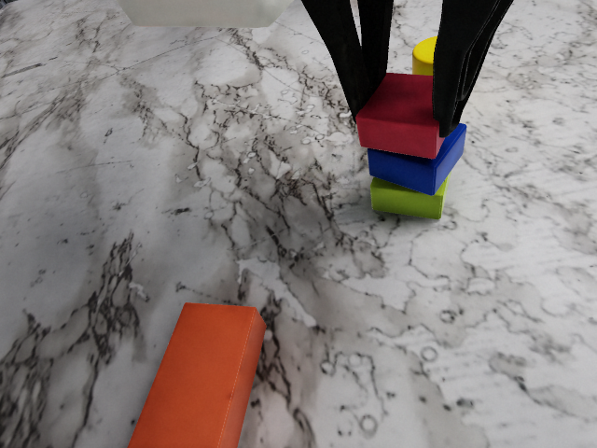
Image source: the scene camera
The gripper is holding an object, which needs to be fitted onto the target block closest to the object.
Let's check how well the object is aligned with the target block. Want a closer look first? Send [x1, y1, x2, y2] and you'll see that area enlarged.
[310, 40, 530, 260]
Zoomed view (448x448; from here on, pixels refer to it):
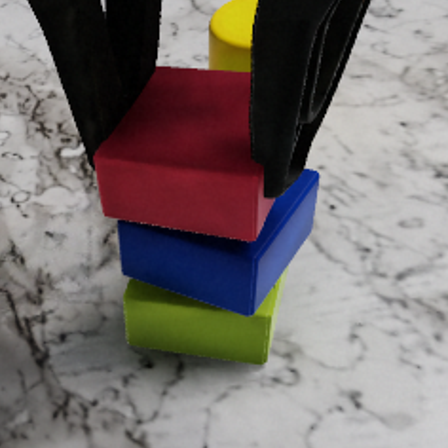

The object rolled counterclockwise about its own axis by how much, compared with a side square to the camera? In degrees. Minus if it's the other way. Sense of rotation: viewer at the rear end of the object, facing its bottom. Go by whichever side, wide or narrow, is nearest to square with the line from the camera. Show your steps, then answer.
Across its bottom, its midline runs from x=129, y=170 to x=279, y=191
Square to the camera, that would run from x=124, y=188 to x=282, y=172
So it's rolled about 21° clockwise
Answer: -21

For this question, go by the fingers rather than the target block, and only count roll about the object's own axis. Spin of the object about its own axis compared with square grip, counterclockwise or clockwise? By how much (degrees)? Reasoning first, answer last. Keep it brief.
Across its bottom, its midline runs from x=129, y=170 to x=279, y=191
Square in the fingers, that would run from x=130, y=170 to x=279, y=192
So it's rolled about 1° counterclockwise
Answer: Counterclockwise, 1°

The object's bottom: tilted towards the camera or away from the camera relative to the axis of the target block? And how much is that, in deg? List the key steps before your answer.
If it were straight, the object would be seen about 53° from end-on
It's seen about 50° from end-on
Its rear end leans 53 - 50 = 3° towards the camera, so its bottom points away from the camera
Answer: Away, 3°

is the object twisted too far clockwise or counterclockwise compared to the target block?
counterclockwise
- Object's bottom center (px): x=201, y=180
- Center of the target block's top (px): x=217, y=194
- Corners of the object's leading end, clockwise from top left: x=156, y=126, x=302, y=142, x=255, y=244, x=101, y=218
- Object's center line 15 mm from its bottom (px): x=198, y=116
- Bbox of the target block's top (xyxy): [112, 138, 323, 262]
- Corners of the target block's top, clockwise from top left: x=184, y=138, x=323, y=169, x=256, y=262, x=112, y=219
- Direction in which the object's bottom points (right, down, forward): [0.25, 0.60, 0.76]
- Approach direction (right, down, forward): [0.20, 0.64, 0.74]
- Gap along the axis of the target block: 2.8 mm
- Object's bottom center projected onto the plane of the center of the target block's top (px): x=201, y=192
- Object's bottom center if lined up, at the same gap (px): x=217, y=183
